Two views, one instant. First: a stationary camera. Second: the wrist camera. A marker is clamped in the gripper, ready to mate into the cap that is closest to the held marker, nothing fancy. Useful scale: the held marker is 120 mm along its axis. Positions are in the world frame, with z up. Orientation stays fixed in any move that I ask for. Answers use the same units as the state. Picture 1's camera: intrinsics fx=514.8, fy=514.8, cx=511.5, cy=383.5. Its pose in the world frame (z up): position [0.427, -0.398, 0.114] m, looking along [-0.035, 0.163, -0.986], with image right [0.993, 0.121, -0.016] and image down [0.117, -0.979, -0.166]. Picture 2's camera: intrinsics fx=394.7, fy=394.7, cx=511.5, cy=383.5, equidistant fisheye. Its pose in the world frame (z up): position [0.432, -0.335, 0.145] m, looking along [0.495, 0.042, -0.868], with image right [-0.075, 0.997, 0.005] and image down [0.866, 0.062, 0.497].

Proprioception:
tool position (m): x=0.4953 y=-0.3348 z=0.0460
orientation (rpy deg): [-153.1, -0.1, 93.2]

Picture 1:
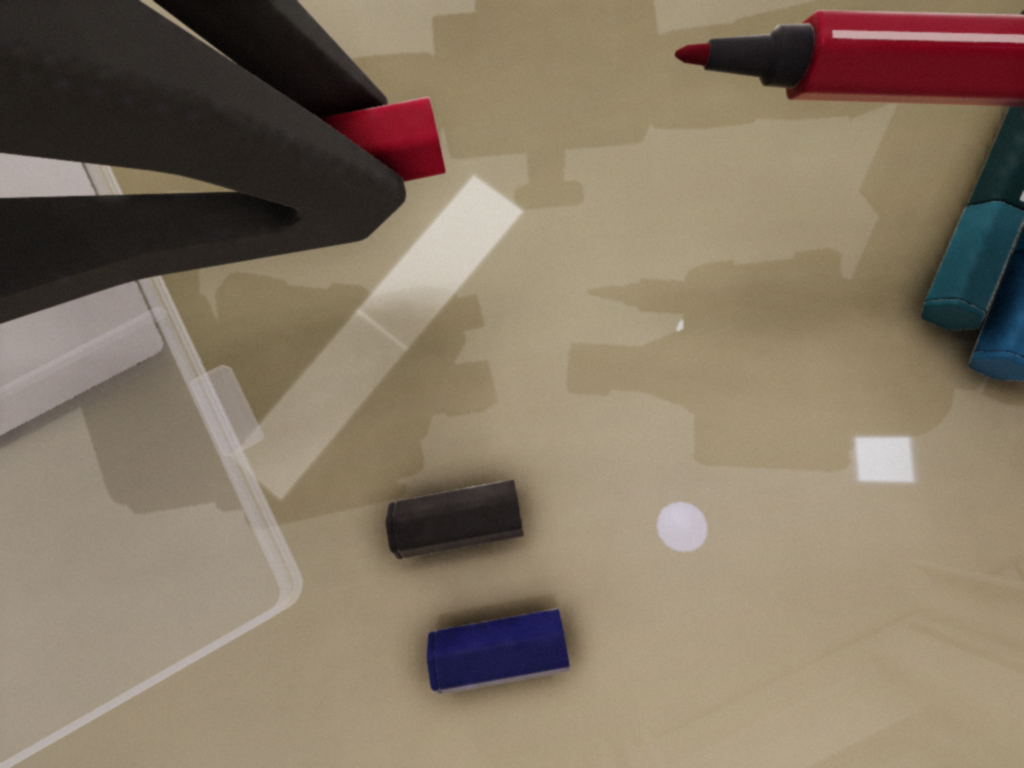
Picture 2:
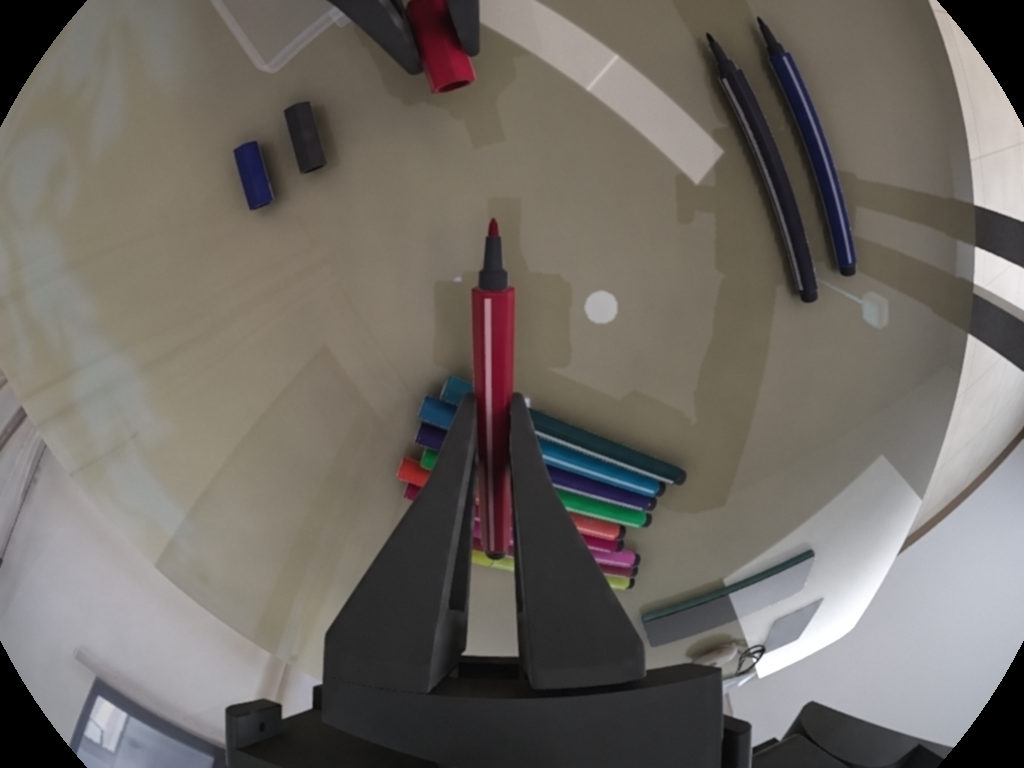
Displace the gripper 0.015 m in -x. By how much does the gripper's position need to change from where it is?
x=-0.0150 y=0.0000 z=0.0000
